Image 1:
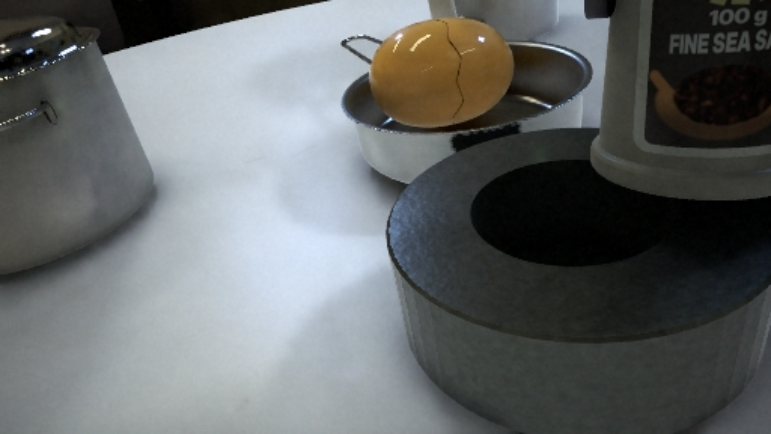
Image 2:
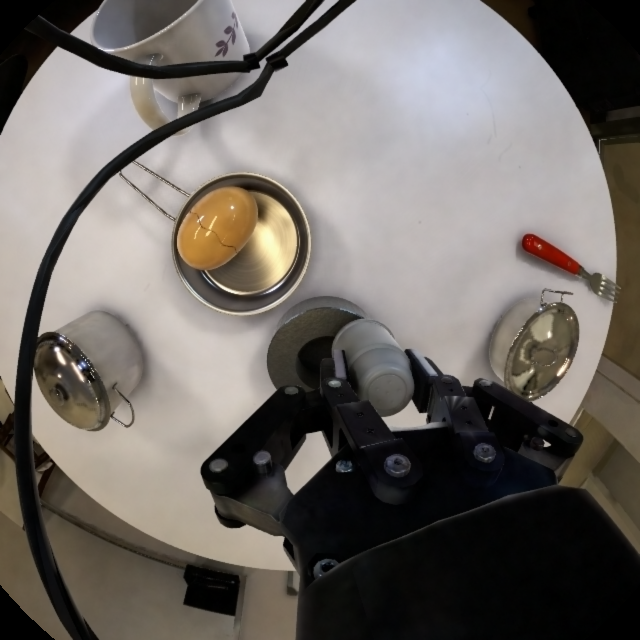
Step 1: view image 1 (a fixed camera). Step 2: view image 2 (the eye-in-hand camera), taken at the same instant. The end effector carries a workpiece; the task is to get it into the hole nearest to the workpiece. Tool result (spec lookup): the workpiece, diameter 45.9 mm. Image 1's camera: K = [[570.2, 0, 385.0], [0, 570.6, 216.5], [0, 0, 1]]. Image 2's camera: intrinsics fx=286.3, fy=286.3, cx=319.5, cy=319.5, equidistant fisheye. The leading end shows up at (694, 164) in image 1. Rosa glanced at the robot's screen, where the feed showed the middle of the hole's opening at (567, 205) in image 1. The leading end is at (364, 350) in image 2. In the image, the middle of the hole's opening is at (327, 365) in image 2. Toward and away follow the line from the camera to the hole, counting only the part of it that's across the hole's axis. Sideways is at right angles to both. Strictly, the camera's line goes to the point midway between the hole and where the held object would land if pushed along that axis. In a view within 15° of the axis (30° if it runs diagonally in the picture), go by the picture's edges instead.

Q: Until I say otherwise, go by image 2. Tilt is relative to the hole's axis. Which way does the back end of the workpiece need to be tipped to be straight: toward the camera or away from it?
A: The back end needs to be tipped away from the camera.
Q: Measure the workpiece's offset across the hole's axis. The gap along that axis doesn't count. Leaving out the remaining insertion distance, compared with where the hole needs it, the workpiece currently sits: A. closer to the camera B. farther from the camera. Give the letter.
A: A
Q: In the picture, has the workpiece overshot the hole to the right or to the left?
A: It has overshot to the right.
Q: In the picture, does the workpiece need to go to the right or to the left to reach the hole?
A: It needs to go to the left.
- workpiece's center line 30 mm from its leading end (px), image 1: (709, 30)
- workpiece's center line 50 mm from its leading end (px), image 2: (378, 376)
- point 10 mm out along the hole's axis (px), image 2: (327, 371)
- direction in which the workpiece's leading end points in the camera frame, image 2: [-0.01, -0.18, 0.98]
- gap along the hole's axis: 6 mm
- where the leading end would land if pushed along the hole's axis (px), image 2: (362, 346)
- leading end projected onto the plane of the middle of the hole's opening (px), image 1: (692, 185)
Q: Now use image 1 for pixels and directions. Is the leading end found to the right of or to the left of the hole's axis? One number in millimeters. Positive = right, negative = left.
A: 27
